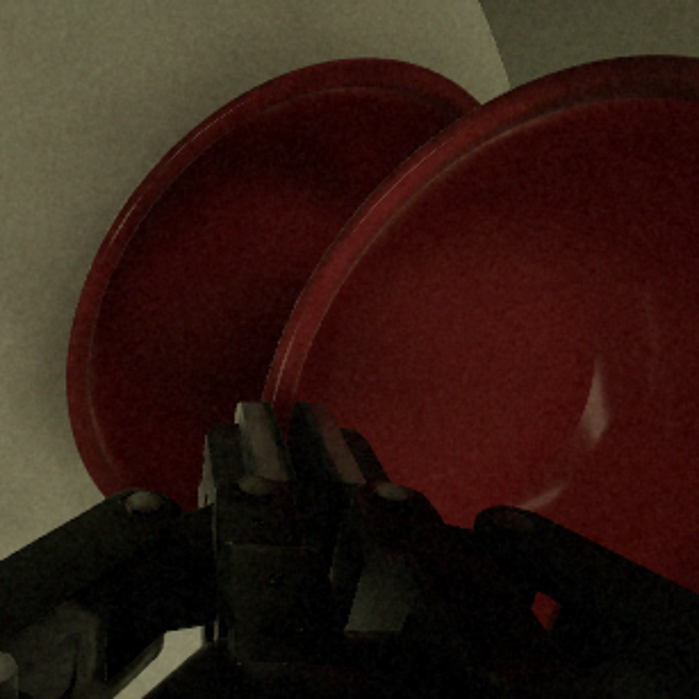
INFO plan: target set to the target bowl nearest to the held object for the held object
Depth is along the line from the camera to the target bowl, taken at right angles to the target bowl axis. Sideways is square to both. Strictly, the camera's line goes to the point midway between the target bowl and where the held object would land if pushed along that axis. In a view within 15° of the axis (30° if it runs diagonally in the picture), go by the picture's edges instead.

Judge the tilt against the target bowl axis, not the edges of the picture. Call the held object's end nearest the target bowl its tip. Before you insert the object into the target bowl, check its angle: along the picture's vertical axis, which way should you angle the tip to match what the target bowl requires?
Up

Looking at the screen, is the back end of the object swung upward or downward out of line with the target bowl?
upward

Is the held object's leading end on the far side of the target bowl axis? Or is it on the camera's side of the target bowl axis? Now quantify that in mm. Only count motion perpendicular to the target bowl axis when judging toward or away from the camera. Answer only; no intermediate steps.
25.0 mm to the far side

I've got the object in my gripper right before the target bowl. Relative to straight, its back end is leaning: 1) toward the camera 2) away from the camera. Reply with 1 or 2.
1

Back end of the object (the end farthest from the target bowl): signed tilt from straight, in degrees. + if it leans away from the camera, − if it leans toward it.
-20°

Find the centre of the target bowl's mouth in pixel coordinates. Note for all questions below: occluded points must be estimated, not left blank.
[316, 346]

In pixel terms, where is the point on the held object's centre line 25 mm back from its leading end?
[511, 411]

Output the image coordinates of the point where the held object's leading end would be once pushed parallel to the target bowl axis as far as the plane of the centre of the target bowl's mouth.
[390, 339]

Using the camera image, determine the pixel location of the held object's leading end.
[460, 388]

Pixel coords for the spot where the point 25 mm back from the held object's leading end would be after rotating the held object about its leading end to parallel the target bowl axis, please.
[523, 431]

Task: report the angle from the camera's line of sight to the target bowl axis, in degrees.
45
